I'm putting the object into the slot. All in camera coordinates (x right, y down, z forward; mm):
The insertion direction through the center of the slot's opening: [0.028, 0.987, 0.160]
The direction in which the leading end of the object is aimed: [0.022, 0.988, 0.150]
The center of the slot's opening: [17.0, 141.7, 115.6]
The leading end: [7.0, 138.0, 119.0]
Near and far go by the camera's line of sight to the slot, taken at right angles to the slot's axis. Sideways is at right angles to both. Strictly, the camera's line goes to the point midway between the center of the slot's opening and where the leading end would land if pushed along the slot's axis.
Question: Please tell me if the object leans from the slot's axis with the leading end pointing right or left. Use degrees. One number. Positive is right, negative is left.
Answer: 0
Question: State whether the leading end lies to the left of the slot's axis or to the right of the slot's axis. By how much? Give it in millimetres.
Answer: Left, 10 mm
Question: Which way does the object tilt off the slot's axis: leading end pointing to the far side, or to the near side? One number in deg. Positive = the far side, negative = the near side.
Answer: -1
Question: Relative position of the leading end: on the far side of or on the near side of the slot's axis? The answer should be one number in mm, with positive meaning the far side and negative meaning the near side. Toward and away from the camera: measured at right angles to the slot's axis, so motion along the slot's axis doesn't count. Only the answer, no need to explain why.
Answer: 3
